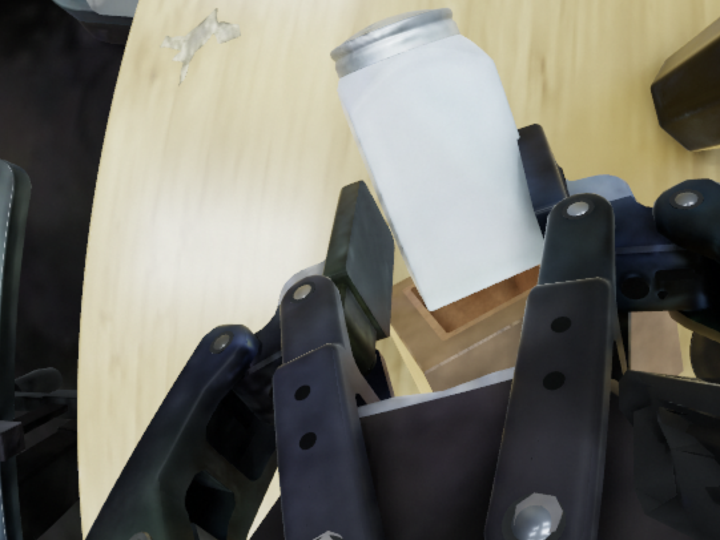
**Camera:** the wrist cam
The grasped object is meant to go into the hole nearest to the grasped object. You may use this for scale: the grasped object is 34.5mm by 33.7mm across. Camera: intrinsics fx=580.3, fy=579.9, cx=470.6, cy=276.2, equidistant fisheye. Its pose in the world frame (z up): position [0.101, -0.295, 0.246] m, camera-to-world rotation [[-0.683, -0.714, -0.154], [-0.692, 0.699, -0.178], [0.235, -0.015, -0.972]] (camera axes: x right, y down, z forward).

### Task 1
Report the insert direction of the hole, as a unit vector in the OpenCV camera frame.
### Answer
[0.32, 0.82, 0.47]
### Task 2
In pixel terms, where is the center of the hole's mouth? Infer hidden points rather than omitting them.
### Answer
(477, 283)
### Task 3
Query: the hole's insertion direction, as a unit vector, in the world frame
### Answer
[-0.88, 0.27, -0.40]
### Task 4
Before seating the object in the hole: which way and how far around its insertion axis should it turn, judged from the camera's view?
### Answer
counterclockwise 7°
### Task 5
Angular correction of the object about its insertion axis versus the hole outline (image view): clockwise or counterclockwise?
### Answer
counterclockwise
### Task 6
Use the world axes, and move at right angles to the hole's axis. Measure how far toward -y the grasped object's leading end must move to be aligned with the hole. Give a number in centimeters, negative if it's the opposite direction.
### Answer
0.69
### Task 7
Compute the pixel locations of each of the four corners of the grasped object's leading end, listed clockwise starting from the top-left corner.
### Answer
(408, 273), (515, 227), (559, 257), (429, 313)
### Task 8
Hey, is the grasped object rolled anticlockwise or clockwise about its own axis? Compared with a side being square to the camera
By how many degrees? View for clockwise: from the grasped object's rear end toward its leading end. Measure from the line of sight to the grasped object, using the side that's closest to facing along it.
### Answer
9° anticlockwise
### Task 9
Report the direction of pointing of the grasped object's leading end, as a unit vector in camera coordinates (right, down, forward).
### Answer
[0.33, 0.87, 0.36]
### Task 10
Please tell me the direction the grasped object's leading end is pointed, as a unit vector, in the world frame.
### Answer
[-0.90, 0.32, -0.29]
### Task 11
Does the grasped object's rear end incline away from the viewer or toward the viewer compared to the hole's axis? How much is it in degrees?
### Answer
7° away
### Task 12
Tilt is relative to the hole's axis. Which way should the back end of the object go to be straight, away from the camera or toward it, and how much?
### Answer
Toward the camera, 7 degrees.
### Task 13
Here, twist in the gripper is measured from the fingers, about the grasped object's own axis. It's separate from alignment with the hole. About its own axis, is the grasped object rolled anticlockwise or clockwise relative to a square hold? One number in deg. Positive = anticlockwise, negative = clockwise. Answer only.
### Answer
18
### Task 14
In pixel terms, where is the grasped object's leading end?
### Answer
(477, 265)
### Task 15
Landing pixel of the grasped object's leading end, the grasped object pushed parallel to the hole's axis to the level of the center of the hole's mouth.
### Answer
(497, 318)
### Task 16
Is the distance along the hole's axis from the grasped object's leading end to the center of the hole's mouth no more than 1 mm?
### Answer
no
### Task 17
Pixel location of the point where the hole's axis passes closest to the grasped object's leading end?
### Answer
(458, 234)
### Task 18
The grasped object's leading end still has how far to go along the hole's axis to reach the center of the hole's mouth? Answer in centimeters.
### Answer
1.81 cm
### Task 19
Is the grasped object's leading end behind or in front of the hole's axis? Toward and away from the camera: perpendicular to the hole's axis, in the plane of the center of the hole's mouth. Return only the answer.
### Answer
in front
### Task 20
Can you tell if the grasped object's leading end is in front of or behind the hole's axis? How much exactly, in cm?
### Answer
2.38 cm in front
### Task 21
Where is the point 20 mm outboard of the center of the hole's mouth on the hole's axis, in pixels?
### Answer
(456, 228)
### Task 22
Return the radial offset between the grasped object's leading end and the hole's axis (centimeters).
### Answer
2.39
